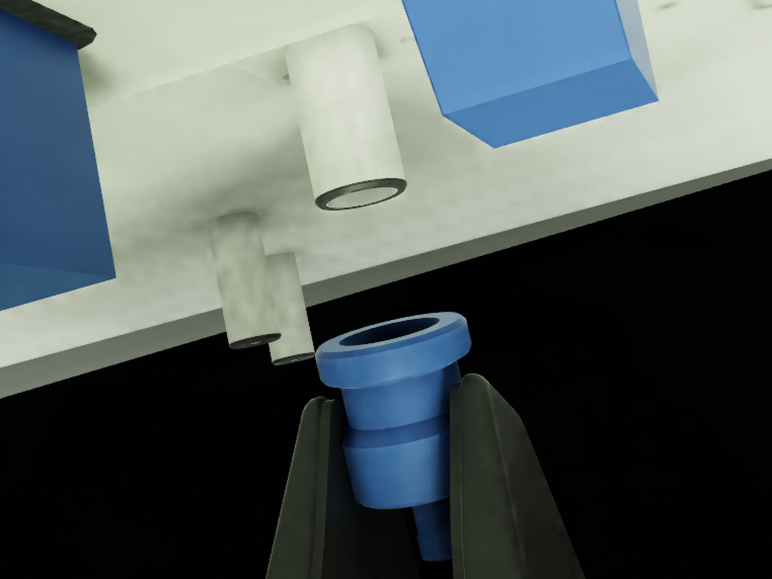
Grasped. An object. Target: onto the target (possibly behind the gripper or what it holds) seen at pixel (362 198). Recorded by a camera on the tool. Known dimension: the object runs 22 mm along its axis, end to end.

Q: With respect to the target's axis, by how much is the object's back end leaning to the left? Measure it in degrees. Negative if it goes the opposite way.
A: -1

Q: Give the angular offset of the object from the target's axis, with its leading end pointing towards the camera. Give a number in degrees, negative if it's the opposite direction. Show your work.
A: If it were straight, the object would be seen about 84° from end-on
It's seen about 99° from end-on
Its back end leans 99 - 84 = 15° further from the camera, so its leading end points nearer to the camera
So: 15

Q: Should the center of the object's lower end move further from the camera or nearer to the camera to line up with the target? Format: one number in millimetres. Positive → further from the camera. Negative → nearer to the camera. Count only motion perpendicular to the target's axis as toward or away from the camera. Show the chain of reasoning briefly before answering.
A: Leading end at (389, 331), target at (362, 198)
Gap along the axis ≈ 11.3 mm
Pushed straight on, it lands at (364, 216)
Its miss has a component of 18.4 px further from the camera
Scale that way ≈ 2.16 px/mm
Offset = 18.4 / 2.16 = 8.5 mm
So: -8.5

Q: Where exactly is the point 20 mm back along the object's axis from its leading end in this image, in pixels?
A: (435, 534)

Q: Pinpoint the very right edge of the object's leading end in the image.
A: (464, 313)

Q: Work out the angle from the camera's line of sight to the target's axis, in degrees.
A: 78 deg

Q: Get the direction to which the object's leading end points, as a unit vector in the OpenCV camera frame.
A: [-0.22, -0.97, -0.06]

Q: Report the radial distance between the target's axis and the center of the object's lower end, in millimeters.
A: 8.6 mm
